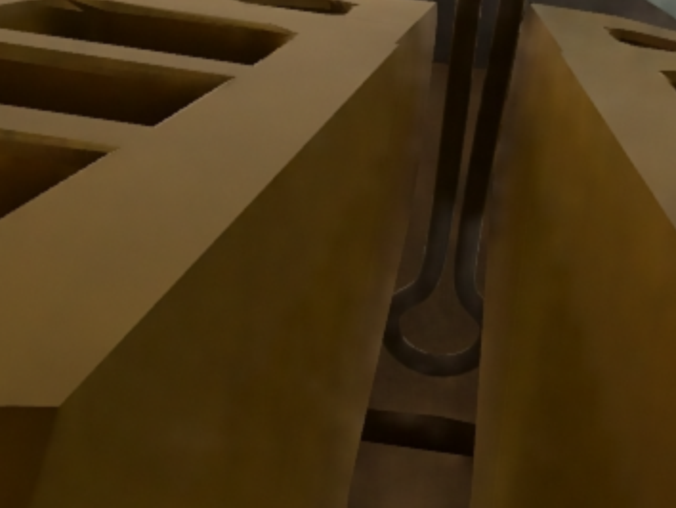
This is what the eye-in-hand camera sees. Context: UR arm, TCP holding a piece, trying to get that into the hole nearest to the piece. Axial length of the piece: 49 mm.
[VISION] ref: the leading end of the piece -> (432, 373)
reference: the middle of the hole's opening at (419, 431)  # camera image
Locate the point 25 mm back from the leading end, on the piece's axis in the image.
(479, 63)
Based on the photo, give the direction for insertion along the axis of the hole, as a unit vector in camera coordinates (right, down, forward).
[-0.11, 0.88, 0.47]
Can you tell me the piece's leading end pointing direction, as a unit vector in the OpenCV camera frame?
[-0.12, 0.87, 0.47]
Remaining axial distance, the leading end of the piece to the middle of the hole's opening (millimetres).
3 mm
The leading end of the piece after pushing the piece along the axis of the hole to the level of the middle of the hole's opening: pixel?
(428, 401)
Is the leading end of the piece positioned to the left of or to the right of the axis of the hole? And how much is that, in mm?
0 mm
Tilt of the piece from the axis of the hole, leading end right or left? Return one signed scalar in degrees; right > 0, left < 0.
-1
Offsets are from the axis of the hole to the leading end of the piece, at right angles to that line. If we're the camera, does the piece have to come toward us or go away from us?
toward us
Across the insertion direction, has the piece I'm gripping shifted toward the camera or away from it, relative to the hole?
It has shifted away from the camera.
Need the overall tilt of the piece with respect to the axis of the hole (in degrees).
1°
